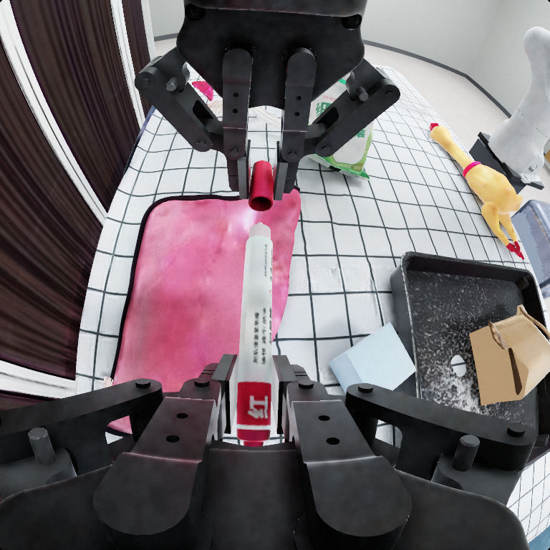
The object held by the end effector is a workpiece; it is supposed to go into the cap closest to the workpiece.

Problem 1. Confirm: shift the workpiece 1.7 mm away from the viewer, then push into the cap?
No. Tilt the workpiece's tail end 4 degrees away from the viewer, pivoting on its leading end. Then make that move, and slide it straight in.
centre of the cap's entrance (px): (260, 204)
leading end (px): (260, 222)
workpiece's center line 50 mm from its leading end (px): (257, 298)
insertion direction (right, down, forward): [-0.01, -0.90, 0.43]
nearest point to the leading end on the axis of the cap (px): (260, 224)
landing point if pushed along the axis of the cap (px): (261, 202)
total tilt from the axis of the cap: 5 degrees
